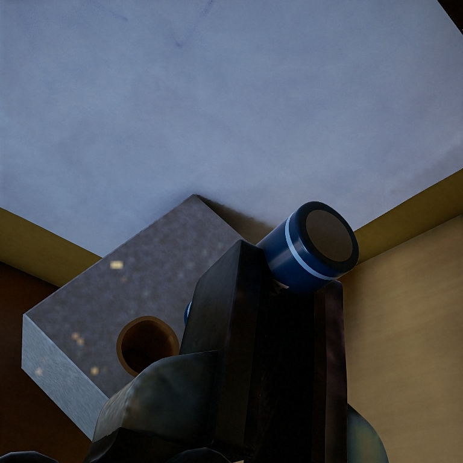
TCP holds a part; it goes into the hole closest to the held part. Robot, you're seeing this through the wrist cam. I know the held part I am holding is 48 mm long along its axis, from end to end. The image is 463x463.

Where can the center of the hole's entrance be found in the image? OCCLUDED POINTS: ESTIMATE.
(149, 346)
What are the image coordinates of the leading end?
(206, 322)
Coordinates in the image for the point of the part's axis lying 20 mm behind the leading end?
(246, 292)
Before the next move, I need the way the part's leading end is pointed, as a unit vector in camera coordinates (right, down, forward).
[-0.49, 0.49, 0.72]
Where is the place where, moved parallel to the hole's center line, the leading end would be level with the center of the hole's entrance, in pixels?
(173, 364)
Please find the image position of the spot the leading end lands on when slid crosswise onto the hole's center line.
(176, 301)
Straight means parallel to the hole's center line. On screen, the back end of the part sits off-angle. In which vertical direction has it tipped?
Down
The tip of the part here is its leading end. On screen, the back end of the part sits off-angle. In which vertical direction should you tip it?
Up
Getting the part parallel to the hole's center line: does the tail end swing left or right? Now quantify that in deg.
8° left
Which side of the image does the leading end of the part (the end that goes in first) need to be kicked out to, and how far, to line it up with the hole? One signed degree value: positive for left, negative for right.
-8°
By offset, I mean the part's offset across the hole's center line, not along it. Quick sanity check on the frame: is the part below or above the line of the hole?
Below
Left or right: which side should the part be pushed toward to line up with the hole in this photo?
left
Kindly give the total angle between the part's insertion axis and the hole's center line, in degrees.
8
